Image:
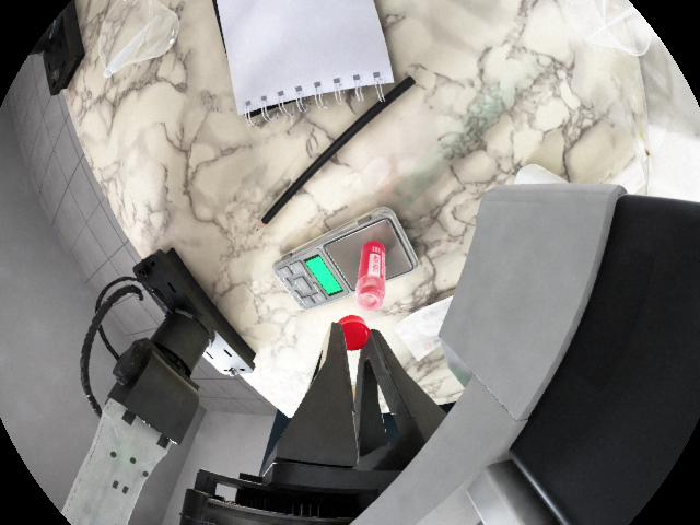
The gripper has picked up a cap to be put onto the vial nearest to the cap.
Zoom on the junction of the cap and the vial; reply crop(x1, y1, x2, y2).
crop(310, 270, 420, 380)
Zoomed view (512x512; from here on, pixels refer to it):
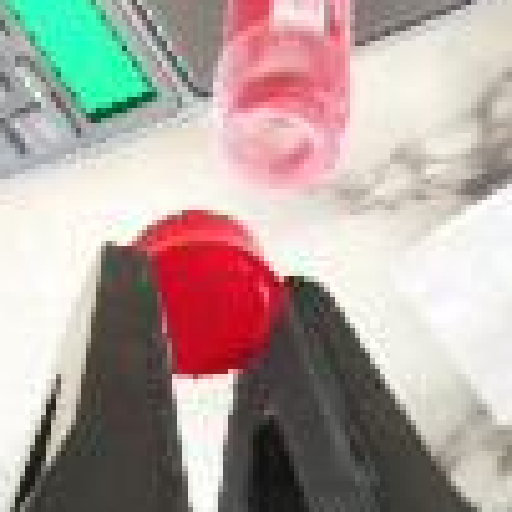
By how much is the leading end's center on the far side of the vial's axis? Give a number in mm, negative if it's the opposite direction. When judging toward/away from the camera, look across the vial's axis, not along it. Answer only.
-1.5
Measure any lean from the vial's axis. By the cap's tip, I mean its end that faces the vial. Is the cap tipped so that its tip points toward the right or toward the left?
Its tip points toward the left.
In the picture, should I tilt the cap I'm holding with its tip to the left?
No
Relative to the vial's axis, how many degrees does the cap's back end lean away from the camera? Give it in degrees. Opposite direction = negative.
-14
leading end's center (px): (193, 268)
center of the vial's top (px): (279, 150)
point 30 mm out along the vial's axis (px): (264, 329)
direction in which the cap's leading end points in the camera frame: [-0.09, -0.34, 0.94]
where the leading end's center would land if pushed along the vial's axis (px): (212, 133)
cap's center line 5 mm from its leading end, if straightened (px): (188, 301)
